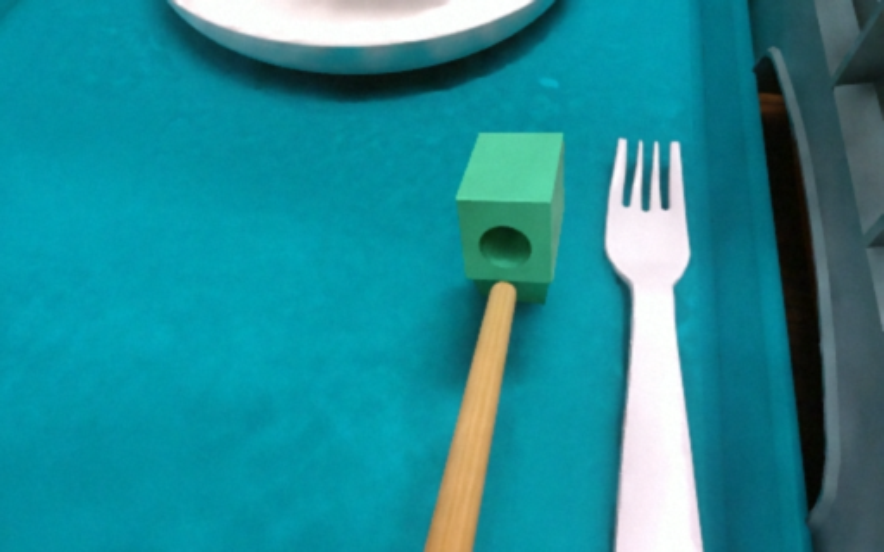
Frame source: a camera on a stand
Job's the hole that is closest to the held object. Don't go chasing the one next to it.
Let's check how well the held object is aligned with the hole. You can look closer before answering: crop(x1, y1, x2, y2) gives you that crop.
crop(370, 200, 600, 430)
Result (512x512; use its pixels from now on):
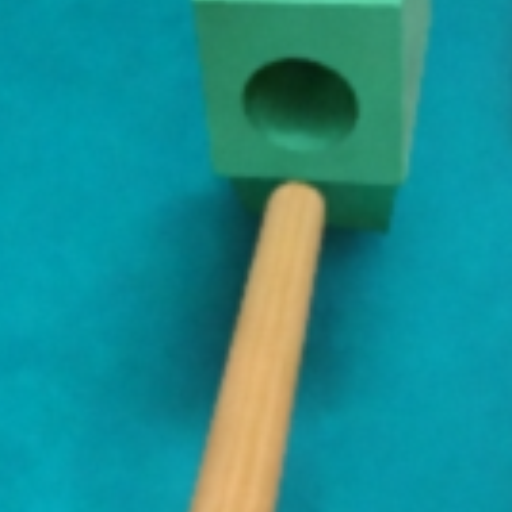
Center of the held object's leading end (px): (298, 199)
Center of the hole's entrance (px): (299, 105)
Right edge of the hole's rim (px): (357, 119)
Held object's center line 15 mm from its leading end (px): (272, 319)
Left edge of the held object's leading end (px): (269, 193)
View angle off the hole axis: 39°
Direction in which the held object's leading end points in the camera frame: [0.20, -0.62, 0.76]
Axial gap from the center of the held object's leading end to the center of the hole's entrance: 11.9 mm
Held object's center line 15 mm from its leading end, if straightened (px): (269, 323)
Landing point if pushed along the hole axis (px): (317, 115)
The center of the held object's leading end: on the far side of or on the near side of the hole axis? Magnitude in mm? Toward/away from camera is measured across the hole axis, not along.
0.6 mm to the far side
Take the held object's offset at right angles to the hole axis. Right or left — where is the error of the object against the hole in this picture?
Right
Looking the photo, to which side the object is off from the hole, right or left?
Right
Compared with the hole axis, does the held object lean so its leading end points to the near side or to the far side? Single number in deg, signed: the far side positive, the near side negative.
+2
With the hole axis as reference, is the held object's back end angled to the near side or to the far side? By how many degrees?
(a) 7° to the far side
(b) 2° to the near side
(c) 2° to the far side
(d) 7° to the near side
b
